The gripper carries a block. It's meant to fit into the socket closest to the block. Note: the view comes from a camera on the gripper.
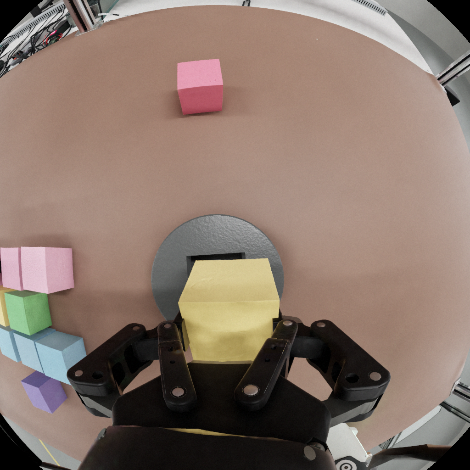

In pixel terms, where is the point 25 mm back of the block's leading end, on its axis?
(232,305)

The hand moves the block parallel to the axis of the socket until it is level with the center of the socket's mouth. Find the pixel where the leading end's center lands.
(230,281)

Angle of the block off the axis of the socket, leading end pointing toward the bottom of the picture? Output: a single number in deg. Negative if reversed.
-23

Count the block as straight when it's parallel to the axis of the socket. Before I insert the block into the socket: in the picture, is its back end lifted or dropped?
Dropped

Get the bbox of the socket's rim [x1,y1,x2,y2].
[186, 252, 248, 311]

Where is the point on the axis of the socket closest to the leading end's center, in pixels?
(217,289)

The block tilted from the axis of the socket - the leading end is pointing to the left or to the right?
Right

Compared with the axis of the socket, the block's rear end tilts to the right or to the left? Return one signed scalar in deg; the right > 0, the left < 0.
-6

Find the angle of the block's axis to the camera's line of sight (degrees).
34

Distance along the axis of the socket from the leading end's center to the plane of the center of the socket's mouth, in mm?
Can't tell exactly when looking along the axis: roughly 22 to 46 mm. A side view would help.

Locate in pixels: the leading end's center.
(233,288)

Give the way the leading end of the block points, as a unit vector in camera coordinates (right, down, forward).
[0.03, -0.33, 0.94]

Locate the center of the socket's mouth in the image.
(217,282)

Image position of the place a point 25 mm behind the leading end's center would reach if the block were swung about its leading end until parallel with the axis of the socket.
(235,295)

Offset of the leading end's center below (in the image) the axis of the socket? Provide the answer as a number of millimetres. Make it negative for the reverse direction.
-0.9

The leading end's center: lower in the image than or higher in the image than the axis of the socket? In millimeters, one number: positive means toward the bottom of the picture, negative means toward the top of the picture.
-0.9
